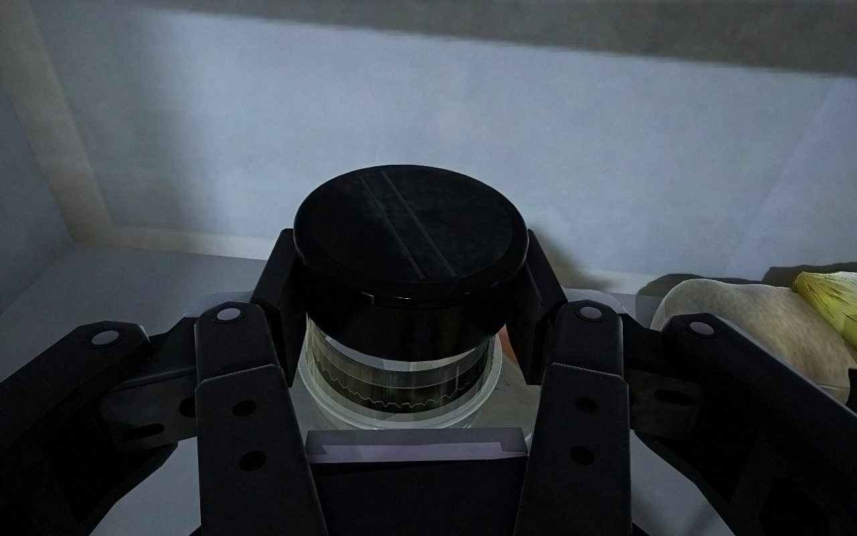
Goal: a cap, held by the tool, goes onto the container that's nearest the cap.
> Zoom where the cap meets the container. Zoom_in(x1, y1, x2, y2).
zoom_in(180, 140, 570, 530)
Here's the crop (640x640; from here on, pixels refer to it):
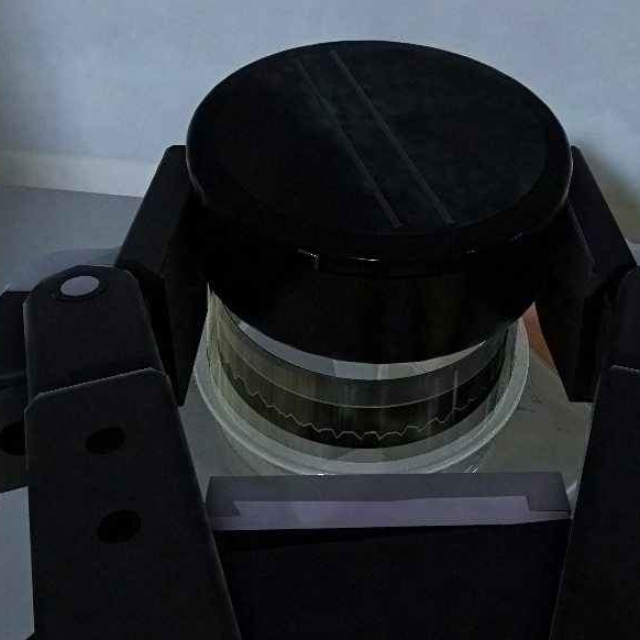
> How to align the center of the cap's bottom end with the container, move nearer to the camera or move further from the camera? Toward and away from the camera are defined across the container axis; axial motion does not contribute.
nearer
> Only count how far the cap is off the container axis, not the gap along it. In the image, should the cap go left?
Yes
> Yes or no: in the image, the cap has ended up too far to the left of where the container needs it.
No
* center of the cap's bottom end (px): (375, 231)
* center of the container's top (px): (367, 263)
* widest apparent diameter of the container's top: 318 px
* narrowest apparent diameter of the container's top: 218 px
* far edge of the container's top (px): (374, 169)
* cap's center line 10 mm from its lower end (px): (379, 180)
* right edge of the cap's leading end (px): (548, 242)
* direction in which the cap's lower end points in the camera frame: [-0.07, 0.77, 0.63]
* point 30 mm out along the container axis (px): (378, 97)
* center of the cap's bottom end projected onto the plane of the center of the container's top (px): (374, 245)
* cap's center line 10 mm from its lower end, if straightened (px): (379, 180)
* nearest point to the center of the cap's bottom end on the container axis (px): (368, 248)
